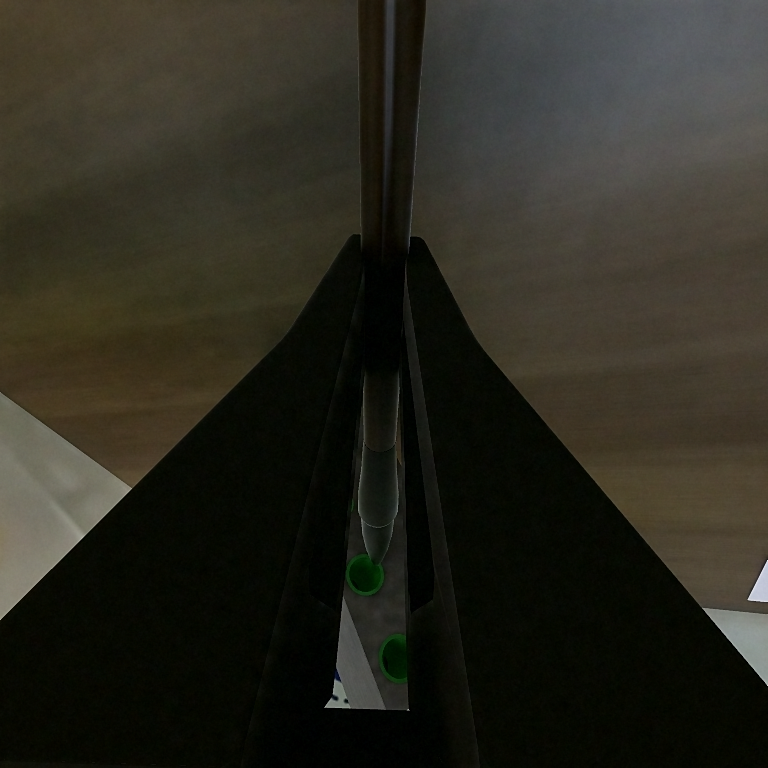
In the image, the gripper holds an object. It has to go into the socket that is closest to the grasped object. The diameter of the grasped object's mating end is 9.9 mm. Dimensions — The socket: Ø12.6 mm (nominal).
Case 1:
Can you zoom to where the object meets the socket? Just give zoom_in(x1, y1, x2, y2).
zoom_in(320, 510, 440, 630)
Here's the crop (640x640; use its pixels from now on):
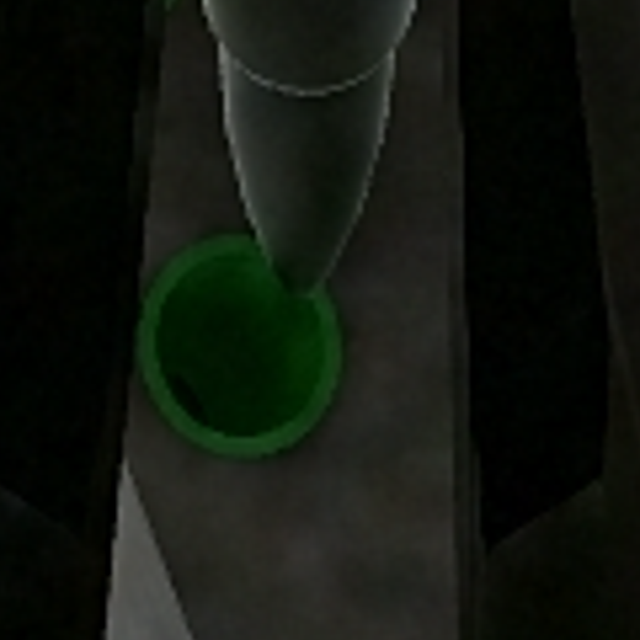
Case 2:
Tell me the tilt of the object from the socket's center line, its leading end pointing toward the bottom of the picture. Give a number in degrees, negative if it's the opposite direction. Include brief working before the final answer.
Leading end at (301, 289)
30 mm back along its center line: (306, 74)
If it were straight, that would be at (454, 151)
The difference has a component of 70.2 px toward the top of the picture
At about 17.18 px/mm, that's 70.2 / 17.18 = 4.1 mm
Its tail end leans asin(4.1 / 30) = 8° that way, so its leading end points toward the bottom of the picture
Answer: 8
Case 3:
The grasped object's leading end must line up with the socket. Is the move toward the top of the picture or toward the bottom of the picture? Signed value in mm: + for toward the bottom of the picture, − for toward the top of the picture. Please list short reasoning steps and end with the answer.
Leading end at (301, 289), socket at (241, 343)
Gap along the axis ≈ 16.0 mm
Pushed straight in, it lands at (235, 348)
Its miss has a component of 6.0 px toward the bottom of the picture
Scale that way ≈ 14.59 px/mm
Offset = 6.0 / 14.59 = 0.4 mm
Answer: -0.4
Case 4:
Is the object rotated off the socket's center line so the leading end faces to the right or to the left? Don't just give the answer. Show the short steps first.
Leading end at (301, 289)
30 mm back along its center line: (306, 74)
If it were straight, that would be at (454, 151)
The difference has a component of 139.1 px to the left
At about 16.47 px/mm, that's 139.1 / 16.47 = 8.4 mm
Its tail end leans asin(8.4 / 30) = 16° that way, so its leading end points to the right
Answer: Right
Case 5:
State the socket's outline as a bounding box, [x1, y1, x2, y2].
[156, 253, 323, 437]
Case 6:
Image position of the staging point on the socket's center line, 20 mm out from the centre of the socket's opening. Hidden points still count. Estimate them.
(324, 267)
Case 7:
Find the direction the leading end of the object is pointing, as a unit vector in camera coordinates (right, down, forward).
[-0.02, 0.70, 0.71]
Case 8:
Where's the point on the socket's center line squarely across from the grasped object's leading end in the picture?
(306, 283)
